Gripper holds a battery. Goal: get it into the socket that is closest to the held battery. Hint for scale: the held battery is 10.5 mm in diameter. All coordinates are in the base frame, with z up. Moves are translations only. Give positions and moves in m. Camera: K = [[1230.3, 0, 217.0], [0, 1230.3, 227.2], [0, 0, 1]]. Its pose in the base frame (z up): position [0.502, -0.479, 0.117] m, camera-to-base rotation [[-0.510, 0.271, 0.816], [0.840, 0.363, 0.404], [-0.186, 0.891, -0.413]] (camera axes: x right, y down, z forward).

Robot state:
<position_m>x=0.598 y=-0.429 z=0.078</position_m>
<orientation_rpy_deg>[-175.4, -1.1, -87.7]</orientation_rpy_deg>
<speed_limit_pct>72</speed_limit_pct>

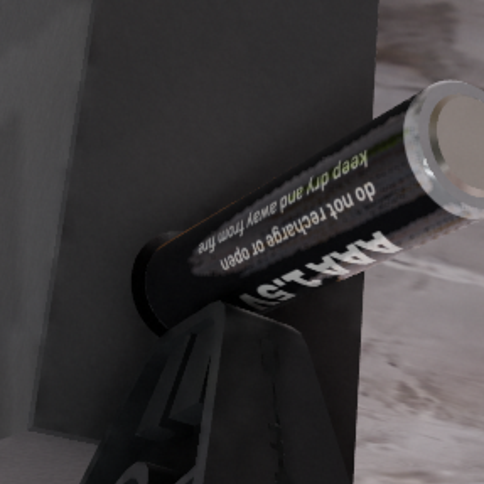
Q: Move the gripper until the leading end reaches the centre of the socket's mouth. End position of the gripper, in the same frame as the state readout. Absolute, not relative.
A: x=0.600 y=-0.428 z=0.077

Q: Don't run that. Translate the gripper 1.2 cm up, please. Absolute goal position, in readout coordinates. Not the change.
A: x=0.598 y=-0.429 z=0.090

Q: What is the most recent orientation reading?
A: [-175.4, -1.1, -87.7]
